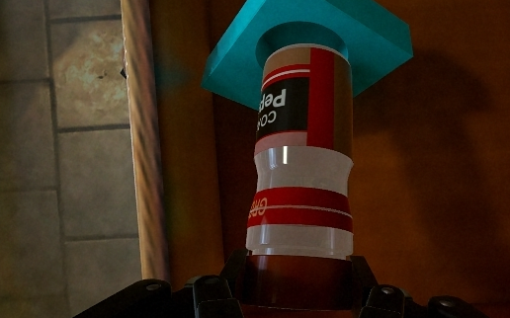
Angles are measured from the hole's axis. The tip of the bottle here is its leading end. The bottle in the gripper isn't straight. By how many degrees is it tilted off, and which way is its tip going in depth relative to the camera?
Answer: 7°, tip toward the camera

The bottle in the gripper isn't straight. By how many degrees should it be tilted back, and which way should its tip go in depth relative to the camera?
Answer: 7°, tip away from the camera

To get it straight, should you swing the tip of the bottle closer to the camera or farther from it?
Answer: farther

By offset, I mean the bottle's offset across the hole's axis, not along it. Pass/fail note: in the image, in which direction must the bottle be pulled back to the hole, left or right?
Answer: Left

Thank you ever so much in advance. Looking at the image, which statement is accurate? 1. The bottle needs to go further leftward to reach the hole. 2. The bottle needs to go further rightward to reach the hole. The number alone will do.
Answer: 1

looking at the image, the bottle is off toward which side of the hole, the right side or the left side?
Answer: the right side
